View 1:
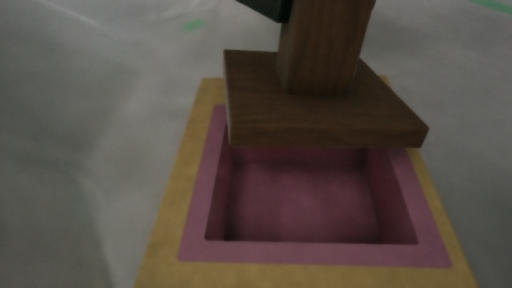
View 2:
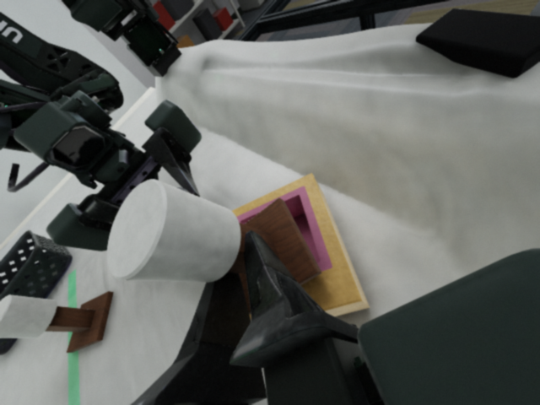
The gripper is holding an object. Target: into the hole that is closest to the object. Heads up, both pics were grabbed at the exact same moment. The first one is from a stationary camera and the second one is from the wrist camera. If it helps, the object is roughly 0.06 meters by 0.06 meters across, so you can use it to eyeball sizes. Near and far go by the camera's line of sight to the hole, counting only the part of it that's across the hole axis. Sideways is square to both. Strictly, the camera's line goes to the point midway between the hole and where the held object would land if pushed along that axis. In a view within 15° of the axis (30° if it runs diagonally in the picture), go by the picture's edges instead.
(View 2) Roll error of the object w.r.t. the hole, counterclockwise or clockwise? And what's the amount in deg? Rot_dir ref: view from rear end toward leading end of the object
counterclockwise, 9 degrees

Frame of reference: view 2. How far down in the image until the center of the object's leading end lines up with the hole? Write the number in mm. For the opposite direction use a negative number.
-13.0

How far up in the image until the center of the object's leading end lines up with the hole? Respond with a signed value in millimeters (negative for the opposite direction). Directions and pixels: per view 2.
+13.0

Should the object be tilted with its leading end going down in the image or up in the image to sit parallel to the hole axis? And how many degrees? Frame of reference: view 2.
down, 11 degrees

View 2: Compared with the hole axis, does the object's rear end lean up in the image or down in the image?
down

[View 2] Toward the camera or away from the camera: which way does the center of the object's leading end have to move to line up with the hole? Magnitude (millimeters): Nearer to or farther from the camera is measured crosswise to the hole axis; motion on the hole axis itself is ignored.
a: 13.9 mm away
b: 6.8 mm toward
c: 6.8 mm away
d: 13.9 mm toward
a

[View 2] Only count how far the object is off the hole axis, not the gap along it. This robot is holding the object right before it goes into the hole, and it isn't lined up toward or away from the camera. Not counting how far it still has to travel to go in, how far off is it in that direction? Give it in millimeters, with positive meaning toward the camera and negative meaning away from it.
+13.9 mm

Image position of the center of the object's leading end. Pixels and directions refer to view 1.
[306, 101]

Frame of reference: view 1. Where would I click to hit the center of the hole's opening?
[303, 165]

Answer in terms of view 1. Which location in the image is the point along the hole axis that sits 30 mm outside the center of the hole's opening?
[308, 95]

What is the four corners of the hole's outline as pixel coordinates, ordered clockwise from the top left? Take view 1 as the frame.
[227, 113], [374, 112], [419, 244], [203, 240]

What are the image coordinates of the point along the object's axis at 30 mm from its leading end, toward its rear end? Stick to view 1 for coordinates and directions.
[322, 18]

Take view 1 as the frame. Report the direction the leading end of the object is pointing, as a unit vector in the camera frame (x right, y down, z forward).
[-0.09, 0.82, 0.57]

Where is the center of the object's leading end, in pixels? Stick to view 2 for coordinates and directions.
[268, 254]

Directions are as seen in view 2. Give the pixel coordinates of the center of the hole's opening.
[274, 238]

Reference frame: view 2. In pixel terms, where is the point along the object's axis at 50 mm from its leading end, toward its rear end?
[219, 244]

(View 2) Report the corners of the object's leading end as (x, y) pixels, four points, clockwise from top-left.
[229, 241], [284, 200], [322, 273], [251, 314]

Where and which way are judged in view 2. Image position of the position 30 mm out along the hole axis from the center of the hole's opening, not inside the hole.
[256, 223]

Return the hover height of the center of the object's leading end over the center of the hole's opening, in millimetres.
14.3 mm

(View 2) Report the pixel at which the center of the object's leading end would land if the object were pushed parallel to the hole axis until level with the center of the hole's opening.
[277, 260]

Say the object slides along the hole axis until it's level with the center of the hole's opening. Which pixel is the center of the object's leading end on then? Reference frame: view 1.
[304, 131]

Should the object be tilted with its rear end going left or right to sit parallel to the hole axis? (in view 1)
left

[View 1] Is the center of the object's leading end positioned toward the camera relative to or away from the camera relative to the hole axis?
away
